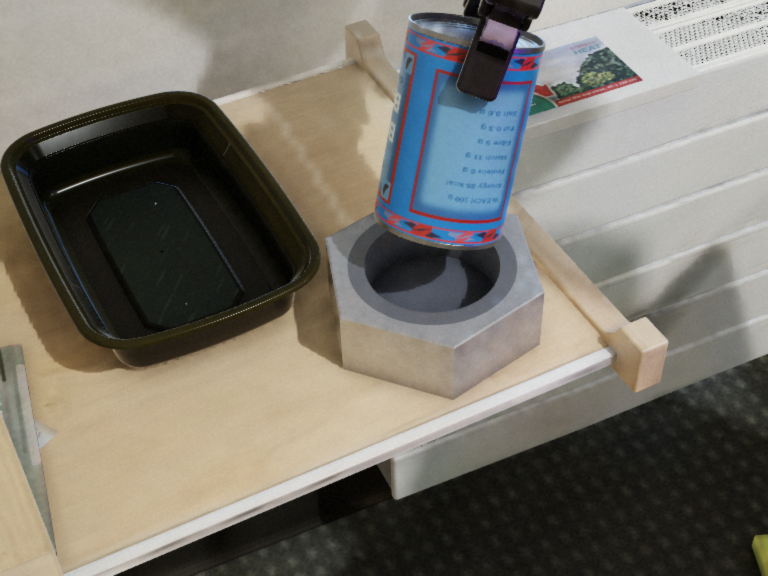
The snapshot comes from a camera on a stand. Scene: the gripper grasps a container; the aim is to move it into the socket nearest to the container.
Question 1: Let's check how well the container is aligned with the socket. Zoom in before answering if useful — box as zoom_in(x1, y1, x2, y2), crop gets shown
zoom_in(280, 90, 580, 390)
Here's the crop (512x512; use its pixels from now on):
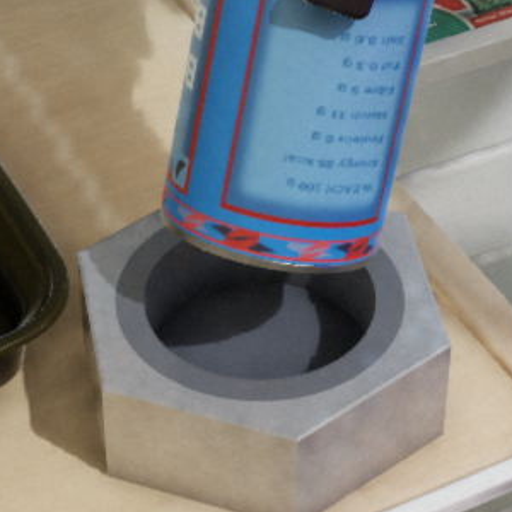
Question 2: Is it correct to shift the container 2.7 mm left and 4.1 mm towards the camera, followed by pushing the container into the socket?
No. Tilt the container's back end 10.5° left and 22.5° towards the camera, pivoting on its bottom. Then make that move, and slide it straight in.
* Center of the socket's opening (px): (259, 297)
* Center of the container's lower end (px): (268, 231)
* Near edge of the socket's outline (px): (258, 379)
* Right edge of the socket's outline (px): (375, 297)
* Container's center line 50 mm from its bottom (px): (297, 88)
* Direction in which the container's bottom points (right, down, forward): [-0.17, 0.91, 0.37]
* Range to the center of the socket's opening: 73.2 cm
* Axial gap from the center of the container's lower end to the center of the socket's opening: 26.1 mm
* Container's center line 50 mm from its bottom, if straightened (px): (269, 113)
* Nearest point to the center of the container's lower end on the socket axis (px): (259, 239)
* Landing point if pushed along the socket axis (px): (267, 288)
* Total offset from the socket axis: 5.0 mm
